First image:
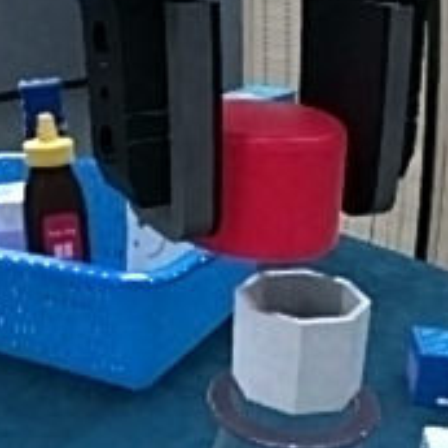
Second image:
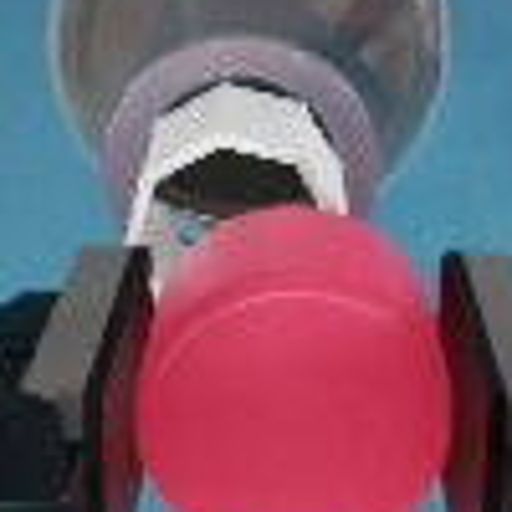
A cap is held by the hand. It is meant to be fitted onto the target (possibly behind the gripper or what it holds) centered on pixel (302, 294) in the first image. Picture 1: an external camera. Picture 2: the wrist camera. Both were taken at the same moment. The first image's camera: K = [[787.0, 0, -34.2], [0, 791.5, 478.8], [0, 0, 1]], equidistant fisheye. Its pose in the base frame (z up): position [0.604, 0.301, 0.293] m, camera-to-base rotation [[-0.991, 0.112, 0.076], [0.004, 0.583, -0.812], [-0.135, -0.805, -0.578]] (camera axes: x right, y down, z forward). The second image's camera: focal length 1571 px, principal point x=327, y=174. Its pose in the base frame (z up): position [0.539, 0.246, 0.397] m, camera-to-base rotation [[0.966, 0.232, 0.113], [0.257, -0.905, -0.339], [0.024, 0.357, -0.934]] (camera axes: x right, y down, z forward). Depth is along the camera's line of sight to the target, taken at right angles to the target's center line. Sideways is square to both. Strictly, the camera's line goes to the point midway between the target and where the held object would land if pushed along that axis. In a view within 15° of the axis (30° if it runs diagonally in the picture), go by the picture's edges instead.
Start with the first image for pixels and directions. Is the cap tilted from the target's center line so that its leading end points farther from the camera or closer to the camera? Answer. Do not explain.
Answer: farther

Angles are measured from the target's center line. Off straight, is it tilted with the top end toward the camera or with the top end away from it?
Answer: Top toward

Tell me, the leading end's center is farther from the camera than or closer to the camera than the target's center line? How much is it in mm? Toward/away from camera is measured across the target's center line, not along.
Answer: 2 mm farther

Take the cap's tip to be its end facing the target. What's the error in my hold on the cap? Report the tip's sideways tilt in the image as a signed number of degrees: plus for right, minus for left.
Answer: -2°

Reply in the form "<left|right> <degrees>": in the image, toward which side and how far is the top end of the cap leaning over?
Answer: right 2
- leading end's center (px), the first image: x=254, y=226
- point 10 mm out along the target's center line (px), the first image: x=305, y=241
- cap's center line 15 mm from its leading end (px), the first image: x=257, y=144
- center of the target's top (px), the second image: x=234, y=238
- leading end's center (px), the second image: x=293, y=341
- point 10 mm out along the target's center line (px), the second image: x=231, y=276
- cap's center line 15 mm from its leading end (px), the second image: x=294, y=403
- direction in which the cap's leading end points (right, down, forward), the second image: [-0.02, -0.29, 0.96]
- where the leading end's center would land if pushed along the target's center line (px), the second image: x=293, y=294
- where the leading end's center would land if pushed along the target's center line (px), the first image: x=252, y=286
